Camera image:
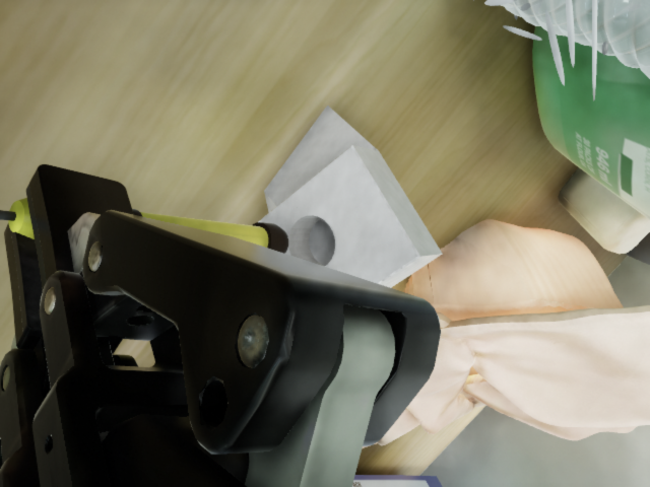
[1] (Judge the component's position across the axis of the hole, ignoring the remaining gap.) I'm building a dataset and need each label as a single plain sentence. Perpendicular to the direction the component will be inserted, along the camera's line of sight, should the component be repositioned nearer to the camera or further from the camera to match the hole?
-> It should be repositioned nearer to the camera.
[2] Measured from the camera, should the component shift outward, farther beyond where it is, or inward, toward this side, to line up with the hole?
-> Inward
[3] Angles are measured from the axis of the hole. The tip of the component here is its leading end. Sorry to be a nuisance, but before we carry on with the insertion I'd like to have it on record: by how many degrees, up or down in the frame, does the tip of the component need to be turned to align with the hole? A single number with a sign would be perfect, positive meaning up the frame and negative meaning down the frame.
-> +8°
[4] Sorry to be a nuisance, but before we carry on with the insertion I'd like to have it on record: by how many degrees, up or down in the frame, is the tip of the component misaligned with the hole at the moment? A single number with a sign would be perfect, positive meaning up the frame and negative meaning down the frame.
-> -8°
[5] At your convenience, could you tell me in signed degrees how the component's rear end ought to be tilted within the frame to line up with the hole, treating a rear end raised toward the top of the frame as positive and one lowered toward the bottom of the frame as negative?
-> -8°
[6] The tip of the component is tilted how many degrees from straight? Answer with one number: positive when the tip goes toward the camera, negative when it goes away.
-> +8°
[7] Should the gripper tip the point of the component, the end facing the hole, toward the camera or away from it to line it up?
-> Away from it
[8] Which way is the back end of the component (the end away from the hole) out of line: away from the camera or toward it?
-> Away from the camera
